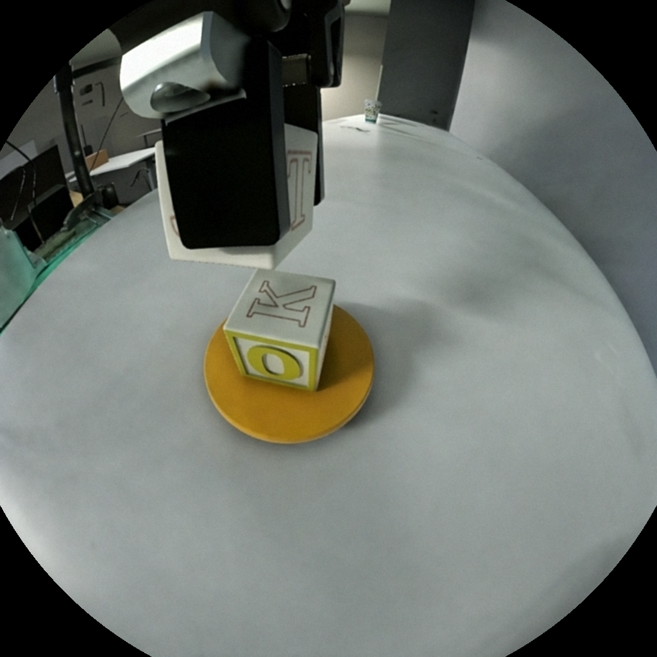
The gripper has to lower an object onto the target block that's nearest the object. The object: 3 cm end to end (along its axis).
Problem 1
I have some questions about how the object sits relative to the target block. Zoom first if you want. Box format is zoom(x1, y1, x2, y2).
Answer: zoom(120, 170, 420, 470)
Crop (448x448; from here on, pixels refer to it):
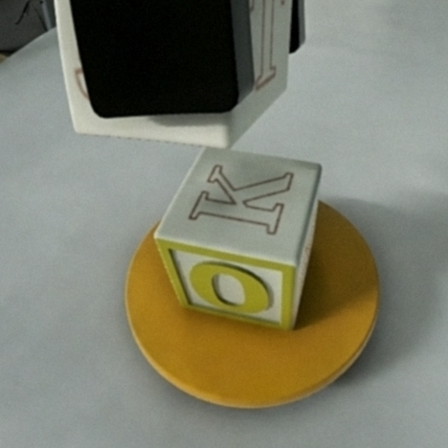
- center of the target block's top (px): (243, 194)
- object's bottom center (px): (187, 108)
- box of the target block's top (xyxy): [150, 142, 324, 266]
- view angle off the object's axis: 70.7 degrees
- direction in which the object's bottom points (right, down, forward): [-0.07, 0.78, 0.62]
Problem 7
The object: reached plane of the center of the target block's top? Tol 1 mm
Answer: no
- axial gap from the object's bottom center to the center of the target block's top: 21 mm
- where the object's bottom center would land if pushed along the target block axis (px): (200, 188)
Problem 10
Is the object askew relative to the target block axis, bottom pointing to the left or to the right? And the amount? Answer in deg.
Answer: 2.6 degrees left
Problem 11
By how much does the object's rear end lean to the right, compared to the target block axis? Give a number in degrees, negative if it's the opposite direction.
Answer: 2.6
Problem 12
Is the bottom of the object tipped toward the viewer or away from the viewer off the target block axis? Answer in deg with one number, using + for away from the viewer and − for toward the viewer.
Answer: -12.2
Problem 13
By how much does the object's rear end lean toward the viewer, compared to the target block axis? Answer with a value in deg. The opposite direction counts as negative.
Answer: -12.2
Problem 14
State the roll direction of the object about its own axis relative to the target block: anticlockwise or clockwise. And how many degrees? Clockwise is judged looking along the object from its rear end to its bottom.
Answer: 3.1 degrees clockwise
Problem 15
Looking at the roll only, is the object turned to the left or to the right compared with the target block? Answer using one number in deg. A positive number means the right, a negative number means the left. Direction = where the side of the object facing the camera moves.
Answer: -3.1
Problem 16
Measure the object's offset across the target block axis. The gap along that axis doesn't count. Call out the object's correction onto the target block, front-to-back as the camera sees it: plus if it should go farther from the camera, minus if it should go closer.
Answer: -4 mm
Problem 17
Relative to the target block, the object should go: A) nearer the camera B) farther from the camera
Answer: A
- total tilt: 12.5 degrees
